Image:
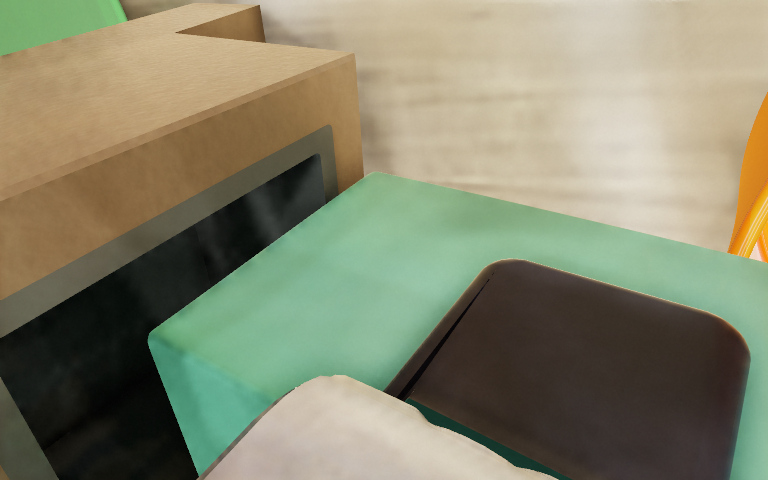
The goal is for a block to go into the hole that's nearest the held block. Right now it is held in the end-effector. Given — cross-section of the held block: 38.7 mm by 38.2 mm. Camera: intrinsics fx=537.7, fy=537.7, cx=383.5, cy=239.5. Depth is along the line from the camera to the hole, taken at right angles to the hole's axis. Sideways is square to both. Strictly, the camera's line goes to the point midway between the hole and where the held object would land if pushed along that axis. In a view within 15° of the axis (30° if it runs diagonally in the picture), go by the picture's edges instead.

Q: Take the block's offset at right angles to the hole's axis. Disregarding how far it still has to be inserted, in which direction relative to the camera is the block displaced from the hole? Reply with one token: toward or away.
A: away

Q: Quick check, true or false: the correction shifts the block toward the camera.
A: True

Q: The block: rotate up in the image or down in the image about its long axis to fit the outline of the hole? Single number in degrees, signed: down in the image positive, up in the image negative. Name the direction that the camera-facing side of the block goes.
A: -1.0

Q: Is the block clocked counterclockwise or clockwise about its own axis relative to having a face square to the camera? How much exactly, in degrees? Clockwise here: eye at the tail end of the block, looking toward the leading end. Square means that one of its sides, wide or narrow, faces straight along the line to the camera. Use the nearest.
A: clockwise, 35.4°

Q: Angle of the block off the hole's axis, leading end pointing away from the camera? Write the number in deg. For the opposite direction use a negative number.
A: +0.9

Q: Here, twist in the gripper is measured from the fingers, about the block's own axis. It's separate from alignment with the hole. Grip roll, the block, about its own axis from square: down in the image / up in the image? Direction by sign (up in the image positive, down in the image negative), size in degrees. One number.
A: +1.0

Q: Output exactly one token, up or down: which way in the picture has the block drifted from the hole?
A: up

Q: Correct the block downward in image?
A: Yes

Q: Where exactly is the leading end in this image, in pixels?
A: (296, 346)

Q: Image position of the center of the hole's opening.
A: (232, 367)

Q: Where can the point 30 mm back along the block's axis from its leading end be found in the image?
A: (499, 443)

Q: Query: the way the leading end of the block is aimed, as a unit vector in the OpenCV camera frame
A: [-0.83, -0.26, 0.50]

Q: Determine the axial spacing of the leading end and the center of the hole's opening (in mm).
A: 2 mm

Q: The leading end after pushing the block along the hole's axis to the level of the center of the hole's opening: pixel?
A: (283, 340)

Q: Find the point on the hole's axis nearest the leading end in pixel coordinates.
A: (245, 374)

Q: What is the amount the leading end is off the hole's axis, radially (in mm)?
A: 9 mm
